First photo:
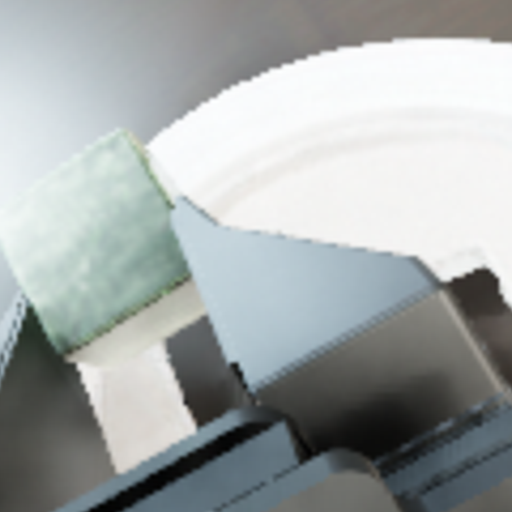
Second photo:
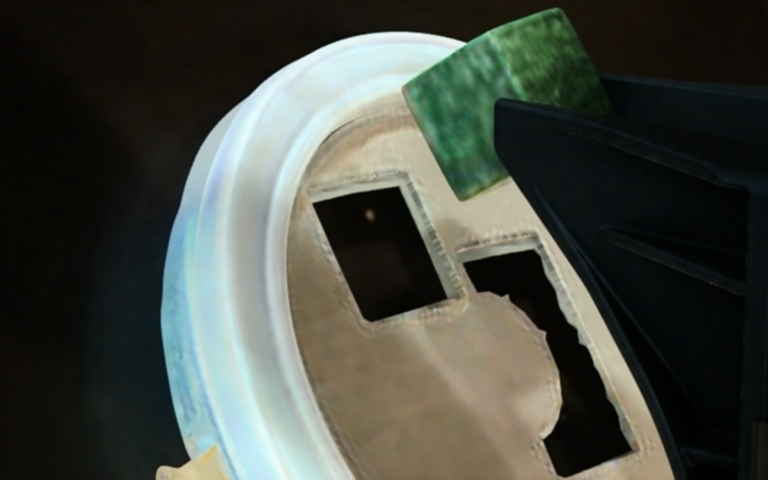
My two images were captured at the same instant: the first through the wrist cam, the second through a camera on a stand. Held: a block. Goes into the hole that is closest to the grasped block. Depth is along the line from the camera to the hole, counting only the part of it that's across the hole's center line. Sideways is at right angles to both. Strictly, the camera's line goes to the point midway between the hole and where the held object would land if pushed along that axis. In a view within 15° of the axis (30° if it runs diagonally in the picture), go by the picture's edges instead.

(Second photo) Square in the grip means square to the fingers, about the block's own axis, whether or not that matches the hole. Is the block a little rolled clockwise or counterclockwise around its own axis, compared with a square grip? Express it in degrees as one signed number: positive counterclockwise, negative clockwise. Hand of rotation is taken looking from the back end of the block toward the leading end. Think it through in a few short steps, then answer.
Across its leading end, its midline runs from (434, 74) to (494, 190)
Square in the fingers, that would run from (435, 73) to (493, 190)
So it's rolled about 2° counterclockwise
Final answer: 2
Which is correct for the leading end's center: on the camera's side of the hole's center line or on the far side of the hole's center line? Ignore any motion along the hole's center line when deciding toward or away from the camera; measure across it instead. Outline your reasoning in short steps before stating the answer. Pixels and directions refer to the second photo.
The second photo: leading end at (464, 132), hole at (385, 244)
The first photo: leading end at (139, 267), hole at (238, 329)
Let g be the gap along the axis, d the offset away from the second photo's camera, and s the offset downward in the second photo
s ≈ -11.3 mm
In the second photo it looks 28.5 mm out along the axis: 0.77 g + 0.64 d + 0.01 s = 28.5
In the first photo it looks 0.8 mm across the axis (down is positive): -0.95 d + 0.31 s = 0.8
Solving: g = 40.9 mm, d = -4.5 mm
Final answer: Camera's side
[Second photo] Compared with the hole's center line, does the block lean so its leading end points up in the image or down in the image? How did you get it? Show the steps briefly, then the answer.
Leading end at (464, 132)
20 mm back along its center line: (527, 94)
If it were straight, that would be at (524, 90)
The difference has a component of 4.1 px down in the image
At about 4.58 px/mm, that's 4.1 / 4.58 = 0.9 mm
Its back end leans asin(0.9 / 20) = 3° that way, so its leading end points up in the image
Final answer: Up
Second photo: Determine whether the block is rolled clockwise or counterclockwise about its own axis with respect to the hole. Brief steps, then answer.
Across its leading end, its midline runs from (434, 74) to (494, 190)
Matched to the hole, that would run from (438, 73) to (490, 191)
So it's rolled about 6° counterclockwise
Final answer: Counterclockwise
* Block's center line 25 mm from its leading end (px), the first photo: (99, 243)
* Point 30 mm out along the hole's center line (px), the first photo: (206, 307)
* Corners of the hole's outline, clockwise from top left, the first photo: (138, 295), (278, 226), (349, 365), (197, 436)
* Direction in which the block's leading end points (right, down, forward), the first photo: [0.32, 0.29, 0.90]
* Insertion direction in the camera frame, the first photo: [0.35, 0.32, 0.88]
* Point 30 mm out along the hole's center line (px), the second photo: (470, 188)
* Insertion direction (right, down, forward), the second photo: [-0.64, 0.42, 0.64]
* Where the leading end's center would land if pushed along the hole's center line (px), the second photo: (348, 211)
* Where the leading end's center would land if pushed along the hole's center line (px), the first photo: (193, 302)
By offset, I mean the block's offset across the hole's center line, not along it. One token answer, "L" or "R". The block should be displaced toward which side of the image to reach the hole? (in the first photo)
R
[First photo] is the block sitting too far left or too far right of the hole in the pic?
too far left
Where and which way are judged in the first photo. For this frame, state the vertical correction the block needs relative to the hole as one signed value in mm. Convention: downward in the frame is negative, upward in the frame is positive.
-6.6 mm
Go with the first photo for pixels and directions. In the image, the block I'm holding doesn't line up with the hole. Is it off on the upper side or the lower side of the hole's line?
upper
